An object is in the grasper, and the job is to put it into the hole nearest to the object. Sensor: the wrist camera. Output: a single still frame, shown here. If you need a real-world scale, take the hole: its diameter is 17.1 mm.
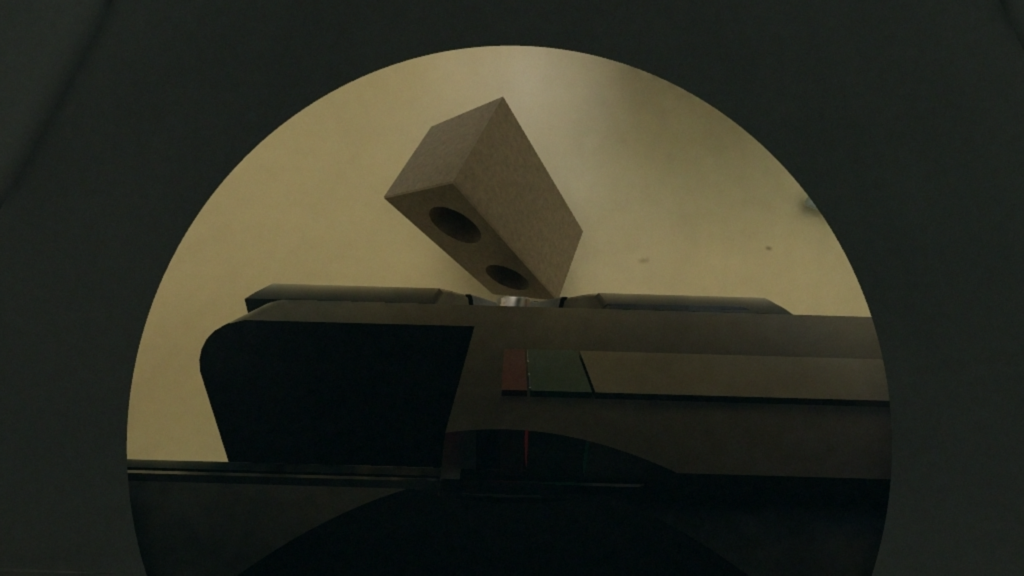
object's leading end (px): (513, 298)
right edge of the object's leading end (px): (531, 299)
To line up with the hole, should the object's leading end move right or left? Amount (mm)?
left, 5 mm
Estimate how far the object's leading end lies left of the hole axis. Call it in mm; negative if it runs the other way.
-5
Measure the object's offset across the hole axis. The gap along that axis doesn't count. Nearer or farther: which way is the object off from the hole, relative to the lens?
Nearer
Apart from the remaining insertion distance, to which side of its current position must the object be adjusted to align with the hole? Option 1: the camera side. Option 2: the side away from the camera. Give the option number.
2
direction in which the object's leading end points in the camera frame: [0.02, -0.99, 0.16]
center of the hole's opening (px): (507, 278)
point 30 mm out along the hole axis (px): (473, 355)
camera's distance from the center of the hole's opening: 11.7 cm
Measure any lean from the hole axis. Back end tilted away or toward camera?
away
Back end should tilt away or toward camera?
toward
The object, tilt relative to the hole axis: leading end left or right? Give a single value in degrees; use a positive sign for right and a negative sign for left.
-21.6
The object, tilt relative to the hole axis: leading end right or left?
left
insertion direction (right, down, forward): [0.37, -0.86, 0.36]
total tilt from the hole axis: 24.1°
